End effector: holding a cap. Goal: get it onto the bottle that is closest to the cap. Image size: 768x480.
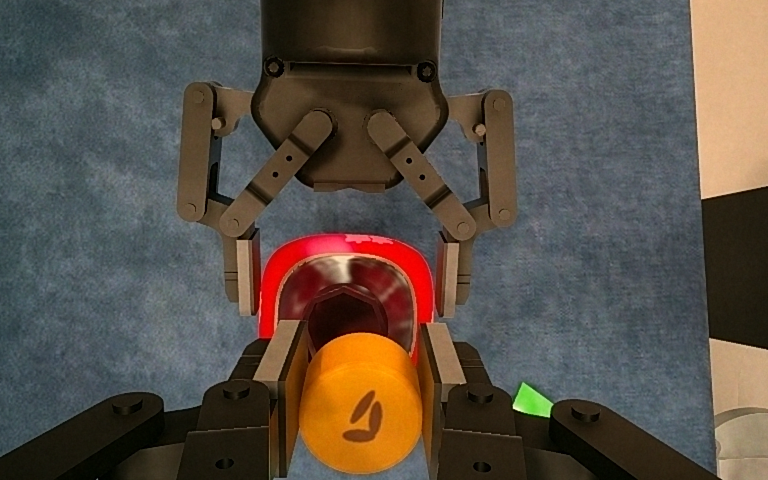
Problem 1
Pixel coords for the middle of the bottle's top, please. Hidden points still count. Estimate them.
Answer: [342, 332]

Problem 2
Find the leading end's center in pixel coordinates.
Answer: [361, 385]

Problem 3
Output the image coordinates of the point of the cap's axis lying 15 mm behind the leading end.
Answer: [361, 415]

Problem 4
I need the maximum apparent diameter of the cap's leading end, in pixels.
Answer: 114 px

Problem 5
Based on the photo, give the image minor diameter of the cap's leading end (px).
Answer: 104 px

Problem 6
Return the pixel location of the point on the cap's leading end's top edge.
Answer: [361, 332]

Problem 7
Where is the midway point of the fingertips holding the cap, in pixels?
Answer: [362, 366]

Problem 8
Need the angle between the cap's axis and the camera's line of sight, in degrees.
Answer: 28 degrees

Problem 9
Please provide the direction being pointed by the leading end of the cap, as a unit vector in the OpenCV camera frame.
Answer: [-0.03, -0.24, 0.97]

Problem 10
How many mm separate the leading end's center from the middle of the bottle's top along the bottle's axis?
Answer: Can't tell exactly when looking along the axis: about 0 to 10 mm. A side view would help.

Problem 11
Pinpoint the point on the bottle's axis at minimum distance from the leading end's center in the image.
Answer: [342, 335]

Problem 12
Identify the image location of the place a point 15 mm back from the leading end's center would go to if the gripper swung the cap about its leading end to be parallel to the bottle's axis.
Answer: [362, 397]

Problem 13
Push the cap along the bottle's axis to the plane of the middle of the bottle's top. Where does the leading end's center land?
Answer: [361, 381]

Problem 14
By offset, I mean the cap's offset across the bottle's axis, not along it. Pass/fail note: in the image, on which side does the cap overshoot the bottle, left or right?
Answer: Right

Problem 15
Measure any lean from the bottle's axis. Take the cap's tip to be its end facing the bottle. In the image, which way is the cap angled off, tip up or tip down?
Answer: Tip up

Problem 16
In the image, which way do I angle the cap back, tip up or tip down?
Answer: Tip down

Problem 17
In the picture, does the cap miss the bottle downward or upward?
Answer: It misses downward in the picture.

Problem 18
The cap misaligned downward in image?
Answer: Yes
